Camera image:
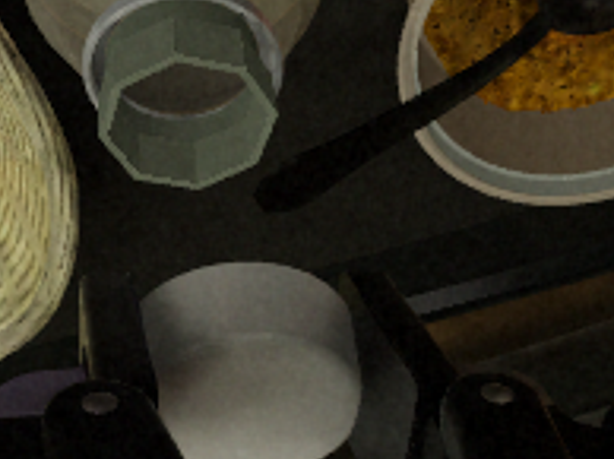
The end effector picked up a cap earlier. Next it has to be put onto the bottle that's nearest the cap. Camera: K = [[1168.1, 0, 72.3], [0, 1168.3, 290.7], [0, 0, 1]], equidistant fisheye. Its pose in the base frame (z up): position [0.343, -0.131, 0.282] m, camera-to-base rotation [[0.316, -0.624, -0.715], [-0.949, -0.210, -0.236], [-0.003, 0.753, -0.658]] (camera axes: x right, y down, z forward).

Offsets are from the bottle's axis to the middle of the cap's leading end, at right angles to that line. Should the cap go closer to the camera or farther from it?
Closer

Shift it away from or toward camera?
Toward

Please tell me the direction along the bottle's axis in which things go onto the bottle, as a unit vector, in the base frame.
[0.00, 0.00, -1.00]

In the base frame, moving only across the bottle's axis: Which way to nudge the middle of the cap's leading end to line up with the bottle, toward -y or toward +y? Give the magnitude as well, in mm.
+y, 8.8 mm

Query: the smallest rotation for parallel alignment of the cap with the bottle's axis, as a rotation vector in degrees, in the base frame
[1, -1, 0]

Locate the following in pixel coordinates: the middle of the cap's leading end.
(237, 341)

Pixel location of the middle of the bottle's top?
(188, 126)

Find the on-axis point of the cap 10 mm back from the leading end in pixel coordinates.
(242, 396)

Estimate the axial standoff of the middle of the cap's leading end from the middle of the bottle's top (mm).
35.0 mm

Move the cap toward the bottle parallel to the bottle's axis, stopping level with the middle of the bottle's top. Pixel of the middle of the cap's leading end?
(218, 175)
